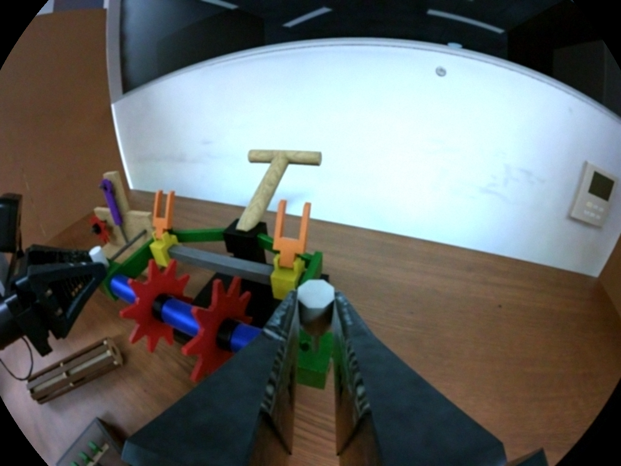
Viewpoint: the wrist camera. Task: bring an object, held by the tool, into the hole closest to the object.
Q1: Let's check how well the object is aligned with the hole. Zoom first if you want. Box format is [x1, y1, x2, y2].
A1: [270, 300, 370, 400]
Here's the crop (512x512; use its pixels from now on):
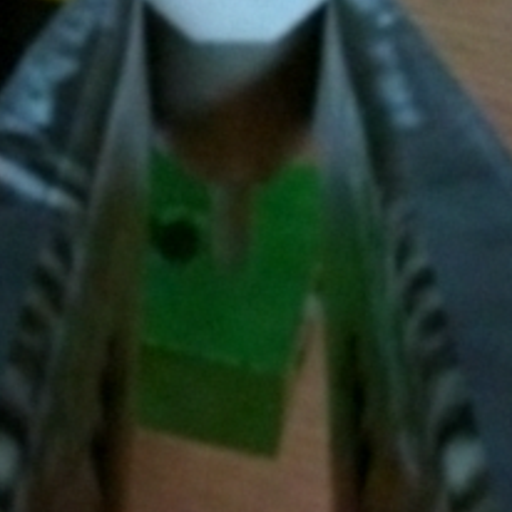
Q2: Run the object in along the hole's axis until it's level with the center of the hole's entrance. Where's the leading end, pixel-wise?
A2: (232, 282)
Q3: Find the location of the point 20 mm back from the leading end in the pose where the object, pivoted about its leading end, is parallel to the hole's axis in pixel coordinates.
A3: (233, 168)
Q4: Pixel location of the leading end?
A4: (232, 267)
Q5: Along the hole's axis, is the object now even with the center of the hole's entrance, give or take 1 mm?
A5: no
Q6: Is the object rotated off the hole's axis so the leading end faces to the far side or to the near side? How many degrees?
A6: 5 degrees to the far side
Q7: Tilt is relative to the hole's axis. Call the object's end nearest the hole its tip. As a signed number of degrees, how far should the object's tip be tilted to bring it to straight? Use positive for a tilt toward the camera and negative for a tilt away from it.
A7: +5°
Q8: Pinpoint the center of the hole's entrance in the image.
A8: (178, 236)
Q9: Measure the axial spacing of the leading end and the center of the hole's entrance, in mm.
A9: 3.5
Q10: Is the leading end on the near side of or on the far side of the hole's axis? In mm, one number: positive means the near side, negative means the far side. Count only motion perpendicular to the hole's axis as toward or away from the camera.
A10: 6.3
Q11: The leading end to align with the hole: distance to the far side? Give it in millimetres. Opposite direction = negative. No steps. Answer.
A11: 6.3
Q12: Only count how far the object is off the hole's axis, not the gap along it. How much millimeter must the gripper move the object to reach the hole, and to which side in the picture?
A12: 5.9 mm to the left
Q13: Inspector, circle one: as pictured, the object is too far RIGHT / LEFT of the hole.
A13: Right
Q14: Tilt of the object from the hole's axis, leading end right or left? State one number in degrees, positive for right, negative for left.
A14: 0
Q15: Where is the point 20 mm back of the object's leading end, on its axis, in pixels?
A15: (233, 182)
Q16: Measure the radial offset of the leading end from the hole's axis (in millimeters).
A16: 8.6
